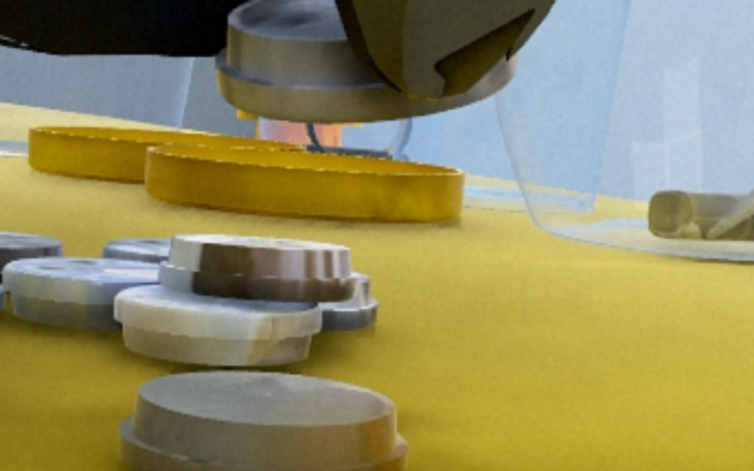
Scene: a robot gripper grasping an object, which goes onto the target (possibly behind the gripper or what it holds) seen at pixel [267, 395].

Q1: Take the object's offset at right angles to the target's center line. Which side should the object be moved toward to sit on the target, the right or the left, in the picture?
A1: left
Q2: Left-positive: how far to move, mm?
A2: 7.1 mm
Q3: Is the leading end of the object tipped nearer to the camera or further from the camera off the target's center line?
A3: further
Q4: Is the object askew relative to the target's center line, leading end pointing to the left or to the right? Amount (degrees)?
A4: 9° right
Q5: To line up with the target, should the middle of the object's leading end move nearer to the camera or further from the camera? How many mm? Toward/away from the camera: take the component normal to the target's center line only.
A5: 0.6 mm further
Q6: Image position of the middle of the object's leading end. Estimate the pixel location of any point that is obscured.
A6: [368, 82]
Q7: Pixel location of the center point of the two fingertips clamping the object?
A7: [357, 96]
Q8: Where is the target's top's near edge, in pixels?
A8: [262, 423]
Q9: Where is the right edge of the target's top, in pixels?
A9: [397, 403]
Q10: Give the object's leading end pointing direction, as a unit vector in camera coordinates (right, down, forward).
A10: [0.06, 0.90, 0.42]
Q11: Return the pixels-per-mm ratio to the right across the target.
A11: 11.2
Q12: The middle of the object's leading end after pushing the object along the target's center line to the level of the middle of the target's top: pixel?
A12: [346, 401]
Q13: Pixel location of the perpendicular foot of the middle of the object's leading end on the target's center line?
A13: [287, 75]
